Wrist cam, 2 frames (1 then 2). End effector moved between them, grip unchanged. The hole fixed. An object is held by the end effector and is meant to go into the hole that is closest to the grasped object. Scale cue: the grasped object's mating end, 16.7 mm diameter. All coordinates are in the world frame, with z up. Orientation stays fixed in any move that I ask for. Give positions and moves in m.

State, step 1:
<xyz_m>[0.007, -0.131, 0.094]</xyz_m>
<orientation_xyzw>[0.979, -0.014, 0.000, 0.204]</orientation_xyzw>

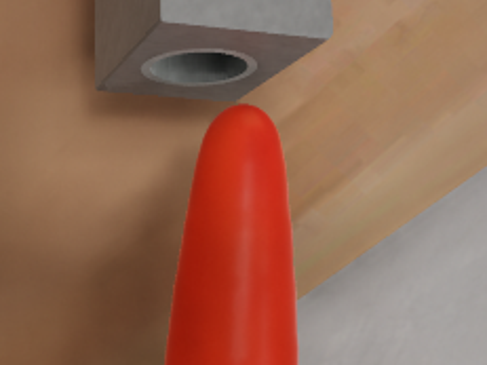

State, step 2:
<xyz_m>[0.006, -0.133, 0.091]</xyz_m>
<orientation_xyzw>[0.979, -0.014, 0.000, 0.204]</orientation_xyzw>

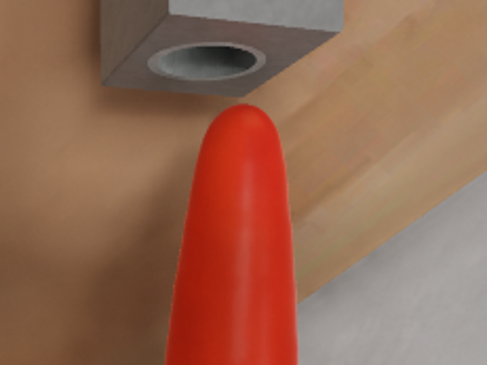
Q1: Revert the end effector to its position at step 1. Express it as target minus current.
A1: [0.001, 0.002, 0.003]
